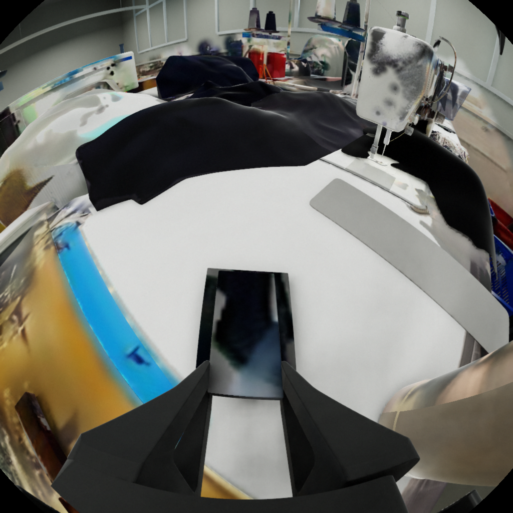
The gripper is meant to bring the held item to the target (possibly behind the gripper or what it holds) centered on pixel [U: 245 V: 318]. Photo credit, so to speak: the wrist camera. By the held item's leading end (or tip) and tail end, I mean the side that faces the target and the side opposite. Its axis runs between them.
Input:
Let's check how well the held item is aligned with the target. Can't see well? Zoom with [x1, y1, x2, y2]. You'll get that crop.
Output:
[130, 213, 430, 513]
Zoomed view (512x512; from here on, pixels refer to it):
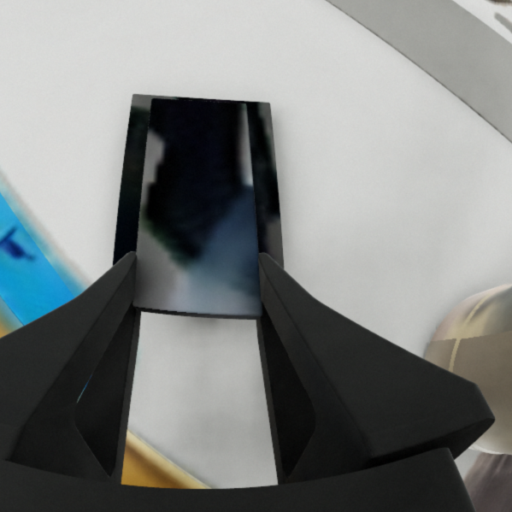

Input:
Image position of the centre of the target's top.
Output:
[198, 180]

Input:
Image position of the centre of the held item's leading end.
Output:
[197, 203]

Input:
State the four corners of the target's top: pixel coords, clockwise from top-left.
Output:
[132, 93], [270, 96], [283, 283], [108, 278]

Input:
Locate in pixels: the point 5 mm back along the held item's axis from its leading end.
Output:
[197, 196]

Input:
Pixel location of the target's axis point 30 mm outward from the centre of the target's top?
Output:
[195, 141]

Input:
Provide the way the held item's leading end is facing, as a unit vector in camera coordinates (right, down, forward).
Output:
[-0.03, 0.70, 0.72]

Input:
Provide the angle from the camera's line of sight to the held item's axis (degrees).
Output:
25°

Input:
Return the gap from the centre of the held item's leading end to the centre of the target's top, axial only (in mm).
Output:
16.7 mm

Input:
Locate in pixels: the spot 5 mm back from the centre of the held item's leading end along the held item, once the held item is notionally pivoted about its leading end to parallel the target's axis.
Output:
[197, 198]

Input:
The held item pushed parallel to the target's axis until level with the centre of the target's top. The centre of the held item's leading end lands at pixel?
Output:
[199, 219]

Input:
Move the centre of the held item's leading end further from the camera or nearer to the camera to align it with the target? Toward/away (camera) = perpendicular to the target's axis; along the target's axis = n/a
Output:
further

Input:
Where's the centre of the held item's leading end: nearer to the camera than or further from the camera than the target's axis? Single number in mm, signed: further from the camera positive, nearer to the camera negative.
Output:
-15.1

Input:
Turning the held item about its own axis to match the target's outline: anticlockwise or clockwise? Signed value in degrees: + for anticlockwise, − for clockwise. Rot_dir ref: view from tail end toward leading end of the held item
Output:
-1

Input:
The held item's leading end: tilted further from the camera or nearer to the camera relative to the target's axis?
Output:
nearer
